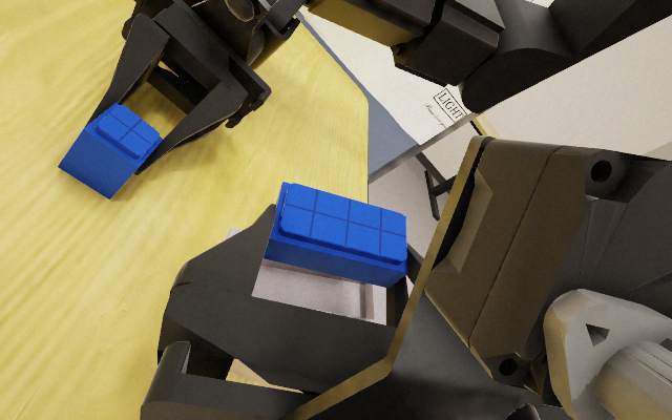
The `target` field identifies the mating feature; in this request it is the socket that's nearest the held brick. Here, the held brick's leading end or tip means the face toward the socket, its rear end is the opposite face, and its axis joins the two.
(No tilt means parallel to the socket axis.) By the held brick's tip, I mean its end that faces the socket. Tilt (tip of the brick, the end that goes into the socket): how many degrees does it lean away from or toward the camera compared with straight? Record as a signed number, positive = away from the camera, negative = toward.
15°
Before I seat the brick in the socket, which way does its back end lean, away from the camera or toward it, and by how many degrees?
Toward the camera, by 15 degrees.
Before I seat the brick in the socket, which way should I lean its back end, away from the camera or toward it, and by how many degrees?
Away from the camera, by 15 degrees.
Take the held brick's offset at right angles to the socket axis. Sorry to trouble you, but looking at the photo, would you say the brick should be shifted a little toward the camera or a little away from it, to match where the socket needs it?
away
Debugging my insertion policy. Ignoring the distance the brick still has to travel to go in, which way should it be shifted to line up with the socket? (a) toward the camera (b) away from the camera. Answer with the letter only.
b
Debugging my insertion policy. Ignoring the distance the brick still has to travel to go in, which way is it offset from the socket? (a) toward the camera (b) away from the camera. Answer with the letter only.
a
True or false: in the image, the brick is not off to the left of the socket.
True
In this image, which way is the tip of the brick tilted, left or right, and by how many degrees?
Left, 9 degrees
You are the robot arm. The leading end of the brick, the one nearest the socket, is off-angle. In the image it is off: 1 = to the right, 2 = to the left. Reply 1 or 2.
2
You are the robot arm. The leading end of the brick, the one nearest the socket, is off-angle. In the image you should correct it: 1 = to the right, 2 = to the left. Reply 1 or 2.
1
